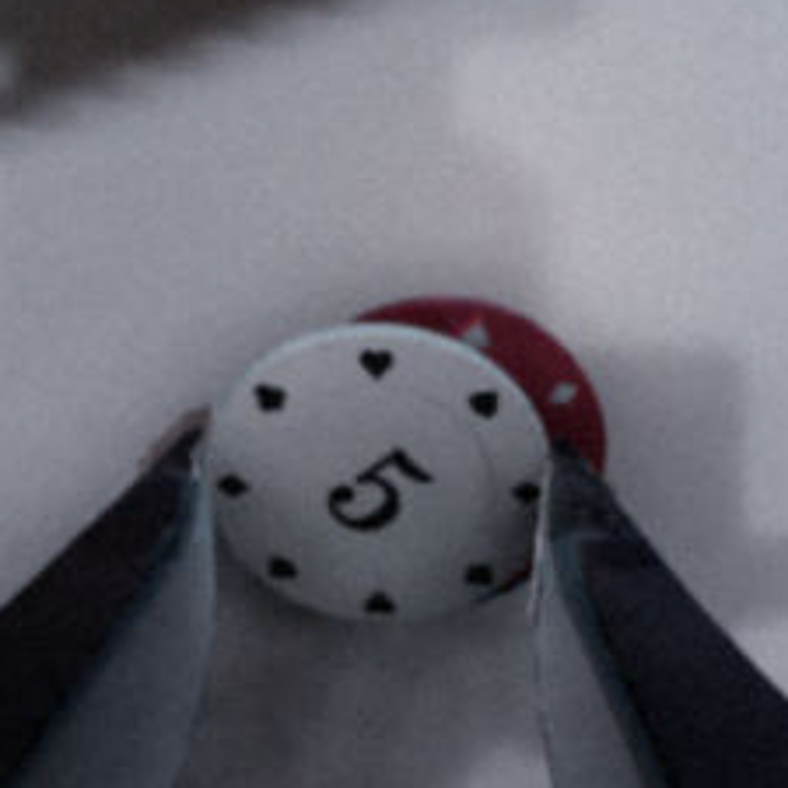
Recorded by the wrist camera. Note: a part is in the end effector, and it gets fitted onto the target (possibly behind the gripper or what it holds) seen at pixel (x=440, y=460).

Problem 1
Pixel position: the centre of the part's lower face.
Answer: (378, 477)

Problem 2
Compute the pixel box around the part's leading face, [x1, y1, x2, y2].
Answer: [209, 321, 550, 608]

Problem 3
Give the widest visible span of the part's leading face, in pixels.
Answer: 342

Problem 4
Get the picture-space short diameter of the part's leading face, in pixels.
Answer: 285

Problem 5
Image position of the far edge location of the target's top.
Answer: (437, 602)

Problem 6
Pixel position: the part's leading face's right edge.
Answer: (550, 478)

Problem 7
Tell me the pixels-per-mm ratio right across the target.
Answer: 8.7

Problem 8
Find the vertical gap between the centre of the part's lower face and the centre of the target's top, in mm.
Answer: 2.8

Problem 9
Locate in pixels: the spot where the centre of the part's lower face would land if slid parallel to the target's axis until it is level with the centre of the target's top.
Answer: (379, 468)

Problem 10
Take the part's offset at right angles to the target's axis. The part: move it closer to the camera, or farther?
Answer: Closer

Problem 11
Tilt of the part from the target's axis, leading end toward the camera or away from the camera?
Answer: Toward

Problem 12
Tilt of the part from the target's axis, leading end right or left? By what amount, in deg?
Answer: 1° right
